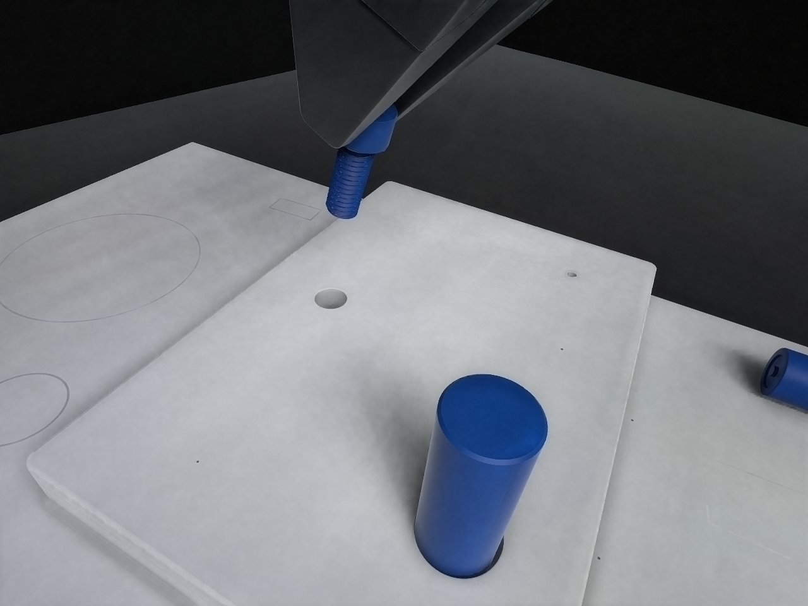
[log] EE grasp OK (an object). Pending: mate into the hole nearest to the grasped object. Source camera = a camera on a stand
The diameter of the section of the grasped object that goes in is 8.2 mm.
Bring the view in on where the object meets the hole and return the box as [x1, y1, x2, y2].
[190, 70, 460, 340]
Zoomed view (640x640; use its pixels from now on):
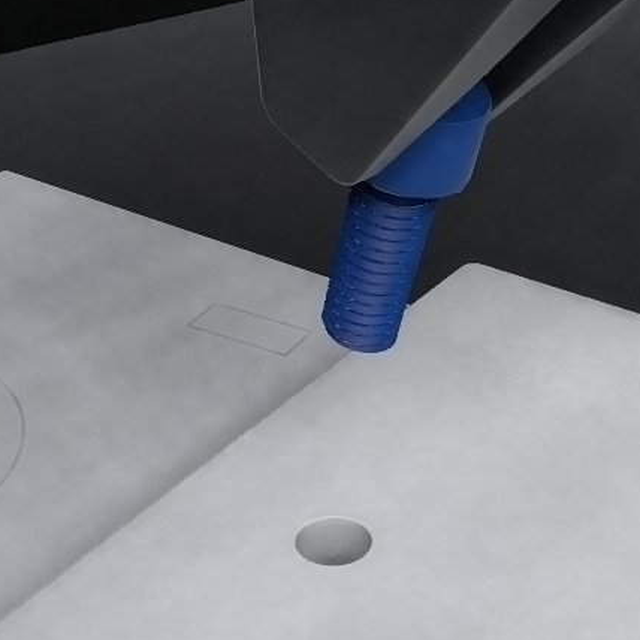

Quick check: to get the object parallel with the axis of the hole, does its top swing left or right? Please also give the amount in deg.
11° left

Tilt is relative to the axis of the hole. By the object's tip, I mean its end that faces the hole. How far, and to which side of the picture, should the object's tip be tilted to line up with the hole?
11° to the right

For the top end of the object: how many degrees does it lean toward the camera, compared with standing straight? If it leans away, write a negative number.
+10°

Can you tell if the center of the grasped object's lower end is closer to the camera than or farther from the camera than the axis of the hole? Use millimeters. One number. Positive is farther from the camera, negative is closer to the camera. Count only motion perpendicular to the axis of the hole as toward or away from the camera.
-0.6

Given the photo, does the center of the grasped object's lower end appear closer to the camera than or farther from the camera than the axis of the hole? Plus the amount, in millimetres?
0.6 mm closer
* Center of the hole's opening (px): (333, 540)
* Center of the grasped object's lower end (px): (359, 327)
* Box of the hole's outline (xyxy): [296, 517, 370, 564]
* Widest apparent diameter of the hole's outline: 75 px
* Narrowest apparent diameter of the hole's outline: 47 px
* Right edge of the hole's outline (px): (371, 539)
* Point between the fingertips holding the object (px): (373, 136)
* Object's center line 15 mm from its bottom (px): (388, 207)
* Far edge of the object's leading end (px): (359, 303)
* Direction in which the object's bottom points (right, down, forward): [-0.28, 0.64, 0.72]
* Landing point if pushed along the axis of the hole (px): (360, 542)
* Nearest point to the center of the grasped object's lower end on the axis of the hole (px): (328, 324)
